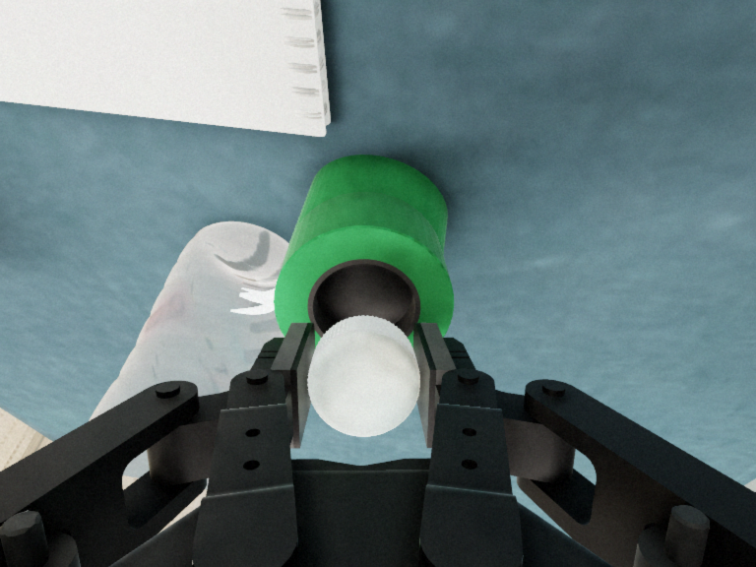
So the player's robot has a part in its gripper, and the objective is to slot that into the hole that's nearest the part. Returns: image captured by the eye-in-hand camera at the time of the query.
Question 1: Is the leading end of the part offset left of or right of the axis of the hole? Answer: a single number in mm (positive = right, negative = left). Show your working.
Leading end at (364, 365), hole at (364, 309)
Gap along the axis ≈ 18.2 mm
Pushed straight in, it lands at (364, 332)
Its miss has a component of 1.1 px right
Scale that way ≈ 2.9 px/mm
Offset = 1.1 / 2.9 = 0.4 mm
So: 0.4
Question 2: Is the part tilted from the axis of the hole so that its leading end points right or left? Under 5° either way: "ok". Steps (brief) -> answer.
Leading end at (364, 365)
10 mm back along its center line: (364, 376)
If it were straight, that would be at (364, 386)
The difference has a component of 0.0 px right
At about 3.35 px/mm, that's 0.0 / 3.35 = 0.0 mm
Its tail end leans asin(0.0 / 10) = 0° that way
So: ok
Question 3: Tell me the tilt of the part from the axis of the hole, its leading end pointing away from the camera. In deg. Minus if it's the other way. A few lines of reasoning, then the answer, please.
Leading end at (364, 365)
10 mm back along its center line: (364, 376)
If it were straight, that would be at (364, 386)
The difference has a component of 9.3 px toward the camera
At about 2.58 px/mm, that's 9.3 / 2.58 = 3.6 mm
Its tail end leans asin(3.6 / 10) = 21° that way, so its leading end points away from the camera
So: 21
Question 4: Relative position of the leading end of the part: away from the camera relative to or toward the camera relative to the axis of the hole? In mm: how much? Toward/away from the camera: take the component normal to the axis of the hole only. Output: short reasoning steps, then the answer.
Leading end at (364, 365), hole at (364, 309)
Gap along the axis ≈ 18.2 mm
Pushed straight in, it lands at (364, 332)
Its miss has a component of 22.6 px away from the camera
Scale that way ≈ 2.41 px/mm
Offset = 22.6 / 2.41 = 9.4 mm
So: Away, 9.4 mm
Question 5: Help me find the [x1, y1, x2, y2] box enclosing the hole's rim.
[313, 264, 415, 350]
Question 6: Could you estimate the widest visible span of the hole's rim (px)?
102 px
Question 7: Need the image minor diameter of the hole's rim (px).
86 px
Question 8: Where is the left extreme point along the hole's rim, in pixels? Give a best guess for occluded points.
(312, 308)
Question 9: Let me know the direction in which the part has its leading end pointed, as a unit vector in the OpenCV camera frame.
[-0.02, -0.15, 0.99]
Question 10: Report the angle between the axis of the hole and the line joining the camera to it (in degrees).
33°
